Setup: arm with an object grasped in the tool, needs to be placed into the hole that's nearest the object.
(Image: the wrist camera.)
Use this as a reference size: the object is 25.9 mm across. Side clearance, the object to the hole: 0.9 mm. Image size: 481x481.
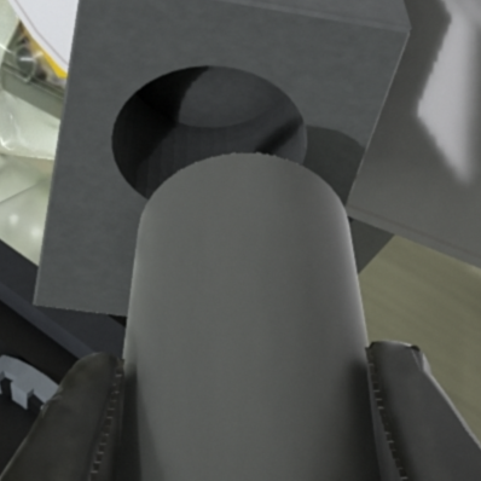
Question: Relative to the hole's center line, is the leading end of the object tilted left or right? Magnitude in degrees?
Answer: 0 degrees

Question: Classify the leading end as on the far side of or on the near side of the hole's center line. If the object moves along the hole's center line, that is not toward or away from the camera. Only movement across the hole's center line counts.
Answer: near side

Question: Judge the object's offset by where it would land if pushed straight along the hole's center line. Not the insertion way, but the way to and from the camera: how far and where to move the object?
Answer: 3 mm farther from the camera

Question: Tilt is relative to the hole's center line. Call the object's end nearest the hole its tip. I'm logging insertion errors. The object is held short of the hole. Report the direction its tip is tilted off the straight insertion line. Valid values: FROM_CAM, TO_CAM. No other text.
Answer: FROM_CAM

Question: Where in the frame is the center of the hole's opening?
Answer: (209, 145)

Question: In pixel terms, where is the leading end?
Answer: (244, 236)

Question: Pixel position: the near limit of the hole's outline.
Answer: (208, 65)

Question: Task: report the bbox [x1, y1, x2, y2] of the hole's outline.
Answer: [111, 66, 306, 216]

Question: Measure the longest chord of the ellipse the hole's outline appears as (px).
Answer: 195

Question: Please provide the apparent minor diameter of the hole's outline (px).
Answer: 150

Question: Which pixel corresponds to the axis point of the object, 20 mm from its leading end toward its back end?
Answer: (246, 363)

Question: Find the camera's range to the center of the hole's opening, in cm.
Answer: 14.1 cm

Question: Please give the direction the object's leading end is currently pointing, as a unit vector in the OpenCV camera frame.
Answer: [-0.03, -0.47, 0.88]

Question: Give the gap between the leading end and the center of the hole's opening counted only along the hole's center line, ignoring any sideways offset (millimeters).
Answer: 21

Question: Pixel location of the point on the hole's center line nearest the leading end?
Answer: (208, 252)
